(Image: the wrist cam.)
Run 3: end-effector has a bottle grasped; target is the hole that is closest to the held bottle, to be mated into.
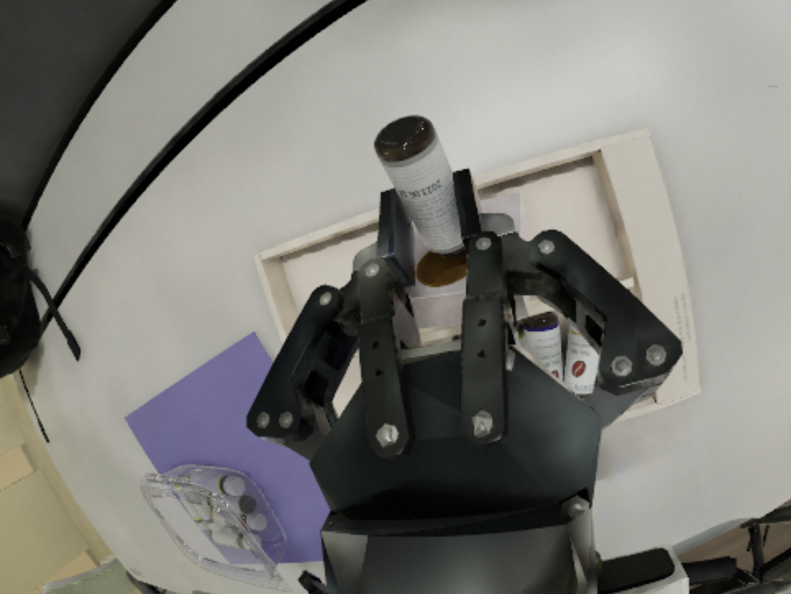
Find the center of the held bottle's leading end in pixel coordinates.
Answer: [453, 245]

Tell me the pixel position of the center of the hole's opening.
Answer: [446, 262]

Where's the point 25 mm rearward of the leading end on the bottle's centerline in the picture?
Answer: [437, 210]

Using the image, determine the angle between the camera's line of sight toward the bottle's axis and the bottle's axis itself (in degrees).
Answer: 41

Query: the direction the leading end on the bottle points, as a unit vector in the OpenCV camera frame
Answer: [0.32, 0.57, 0.75]

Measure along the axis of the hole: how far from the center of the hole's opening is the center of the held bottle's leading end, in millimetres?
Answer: 5.8 mm

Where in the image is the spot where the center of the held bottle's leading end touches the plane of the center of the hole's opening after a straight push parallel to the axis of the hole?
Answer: [457, 253]

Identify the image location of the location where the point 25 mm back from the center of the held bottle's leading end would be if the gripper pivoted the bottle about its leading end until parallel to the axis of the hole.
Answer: [435, 203]

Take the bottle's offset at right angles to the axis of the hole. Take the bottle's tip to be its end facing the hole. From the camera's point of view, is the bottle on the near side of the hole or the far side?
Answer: The far side.

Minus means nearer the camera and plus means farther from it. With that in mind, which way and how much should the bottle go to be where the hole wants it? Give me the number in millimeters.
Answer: -2.7 mm

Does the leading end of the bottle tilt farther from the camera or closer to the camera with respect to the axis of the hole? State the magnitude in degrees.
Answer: 13 deg farther
